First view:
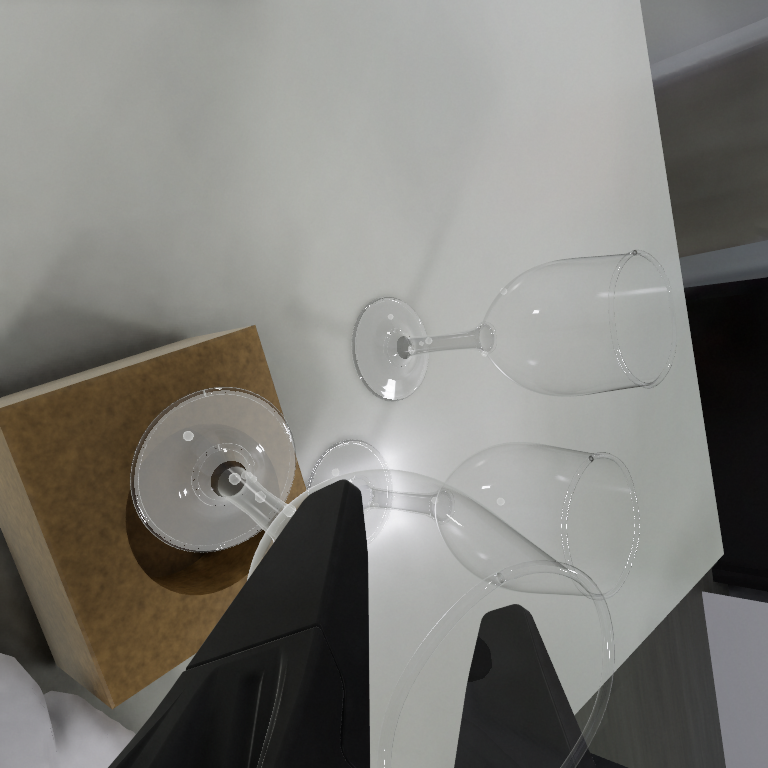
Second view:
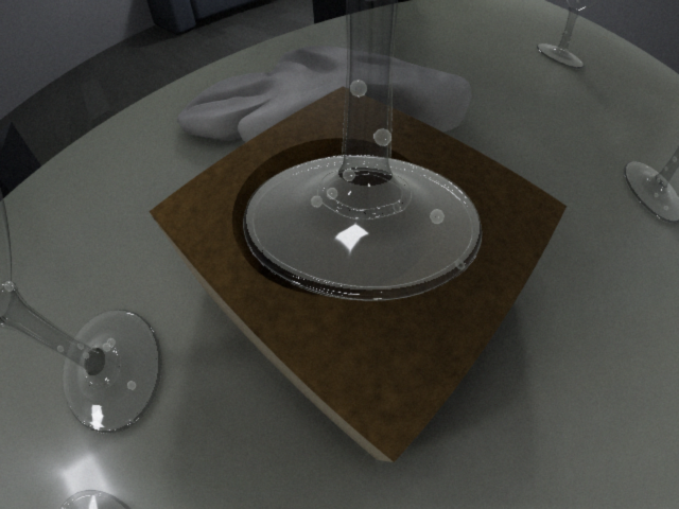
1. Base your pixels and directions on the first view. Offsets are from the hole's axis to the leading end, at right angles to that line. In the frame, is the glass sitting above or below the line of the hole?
Above
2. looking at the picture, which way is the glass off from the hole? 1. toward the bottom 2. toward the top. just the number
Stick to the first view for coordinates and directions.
2
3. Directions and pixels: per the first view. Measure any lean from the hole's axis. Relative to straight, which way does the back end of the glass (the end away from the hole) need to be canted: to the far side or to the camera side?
Far side
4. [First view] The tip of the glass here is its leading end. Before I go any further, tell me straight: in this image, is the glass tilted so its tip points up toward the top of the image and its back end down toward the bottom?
Yes
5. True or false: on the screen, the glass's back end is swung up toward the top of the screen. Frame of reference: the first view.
False
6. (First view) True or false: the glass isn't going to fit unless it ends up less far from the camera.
False
